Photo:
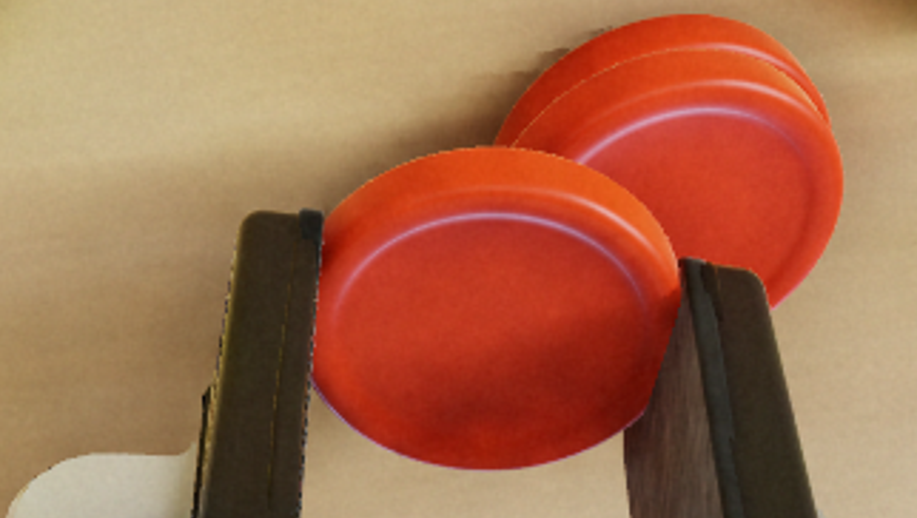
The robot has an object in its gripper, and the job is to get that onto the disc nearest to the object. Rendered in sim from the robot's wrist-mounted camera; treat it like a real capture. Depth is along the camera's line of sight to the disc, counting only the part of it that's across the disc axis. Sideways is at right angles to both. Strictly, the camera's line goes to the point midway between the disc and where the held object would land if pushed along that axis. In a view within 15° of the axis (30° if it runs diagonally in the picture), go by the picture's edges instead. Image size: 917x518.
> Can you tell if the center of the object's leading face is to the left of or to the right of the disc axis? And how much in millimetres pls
left, 16.6 mm

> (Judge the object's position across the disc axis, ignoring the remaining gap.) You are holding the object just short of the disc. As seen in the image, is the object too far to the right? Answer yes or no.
No

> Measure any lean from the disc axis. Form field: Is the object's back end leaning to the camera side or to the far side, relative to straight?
The back end leans 5° to the camera side.

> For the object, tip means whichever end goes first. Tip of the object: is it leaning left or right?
Right.
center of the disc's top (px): (674, 235)
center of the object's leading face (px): (488, 297)
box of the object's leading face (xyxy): [298, 142, 679, 429]
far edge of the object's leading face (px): (548, 422)
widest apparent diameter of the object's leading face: 381 px
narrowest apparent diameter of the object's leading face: 288 px
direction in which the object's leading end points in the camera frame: [0.01, -0.66, 0.75]
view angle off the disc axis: 44°
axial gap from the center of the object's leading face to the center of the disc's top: 4.2 mm
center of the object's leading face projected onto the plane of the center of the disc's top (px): (476, 265)
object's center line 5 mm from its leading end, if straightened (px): (503, 336)
